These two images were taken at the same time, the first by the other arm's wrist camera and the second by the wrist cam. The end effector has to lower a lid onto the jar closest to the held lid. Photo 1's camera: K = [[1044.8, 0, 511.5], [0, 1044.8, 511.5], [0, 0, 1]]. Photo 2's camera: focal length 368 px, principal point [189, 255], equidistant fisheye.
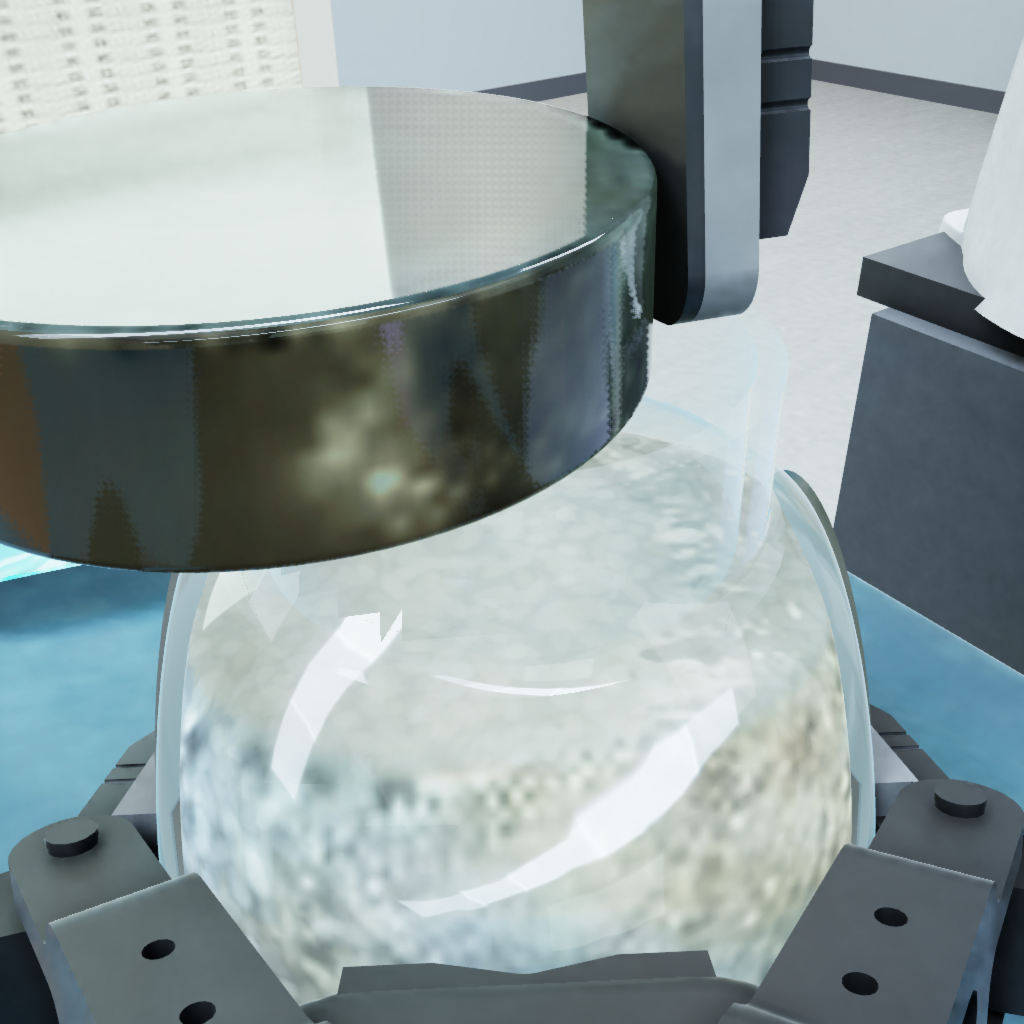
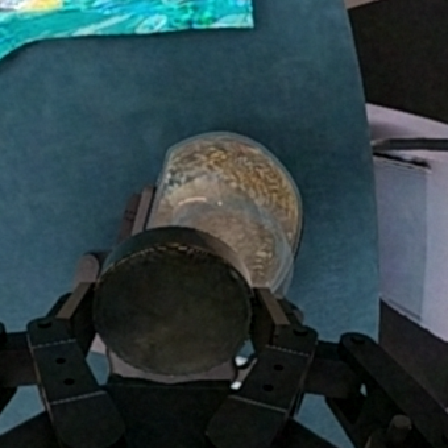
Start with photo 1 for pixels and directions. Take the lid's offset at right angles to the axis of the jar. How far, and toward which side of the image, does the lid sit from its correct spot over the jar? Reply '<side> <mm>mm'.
left 19.8mm
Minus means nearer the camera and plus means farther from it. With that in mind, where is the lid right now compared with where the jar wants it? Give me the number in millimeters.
-11.5 mm
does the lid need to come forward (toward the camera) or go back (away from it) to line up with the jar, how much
back, 11.5 mm
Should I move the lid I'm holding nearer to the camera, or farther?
I should move it farther.
